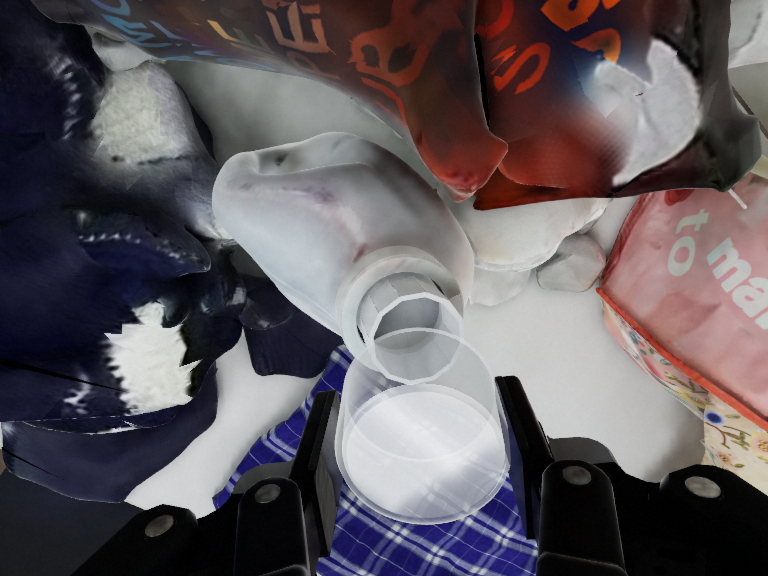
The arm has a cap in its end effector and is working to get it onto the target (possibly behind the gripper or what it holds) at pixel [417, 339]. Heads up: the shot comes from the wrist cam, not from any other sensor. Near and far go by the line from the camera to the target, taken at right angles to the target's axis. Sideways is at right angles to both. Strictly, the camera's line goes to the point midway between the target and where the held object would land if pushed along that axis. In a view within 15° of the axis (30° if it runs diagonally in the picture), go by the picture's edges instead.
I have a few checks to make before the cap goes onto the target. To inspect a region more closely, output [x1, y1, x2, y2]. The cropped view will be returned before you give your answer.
[230, 200, 540, 510]
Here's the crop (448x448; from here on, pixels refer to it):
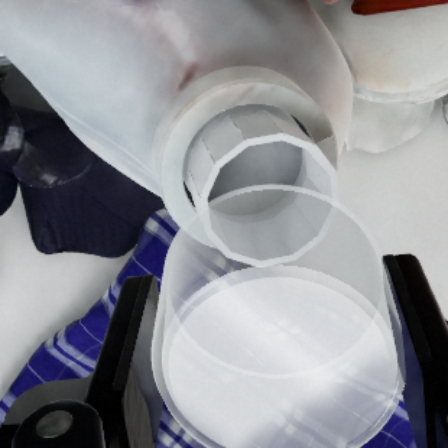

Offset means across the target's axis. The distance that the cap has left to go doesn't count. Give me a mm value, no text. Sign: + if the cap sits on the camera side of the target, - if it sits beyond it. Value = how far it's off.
7.6

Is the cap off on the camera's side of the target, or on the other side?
the camera's side

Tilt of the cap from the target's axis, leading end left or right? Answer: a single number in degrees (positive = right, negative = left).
13

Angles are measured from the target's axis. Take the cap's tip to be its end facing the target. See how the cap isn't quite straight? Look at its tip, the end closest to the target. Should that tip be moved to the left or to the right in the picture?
Left

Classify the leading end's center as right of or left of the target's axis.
Left

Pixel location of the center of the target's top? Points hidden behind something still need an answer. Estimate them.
(270, 202)

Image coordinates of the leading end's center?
(274, 286)

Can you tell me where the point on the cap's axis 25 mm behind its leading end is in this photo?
(277, 367)

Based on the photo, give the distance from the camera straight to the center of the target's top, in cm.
18.5 cm

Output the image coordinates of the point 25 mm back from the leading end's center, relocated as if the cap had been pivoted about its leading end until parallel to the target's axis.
(311, 361)

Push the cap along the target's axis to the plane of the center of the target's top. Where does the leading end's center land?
(229, 197)

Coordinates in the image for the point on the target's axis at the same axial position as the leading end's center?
(327, 291)
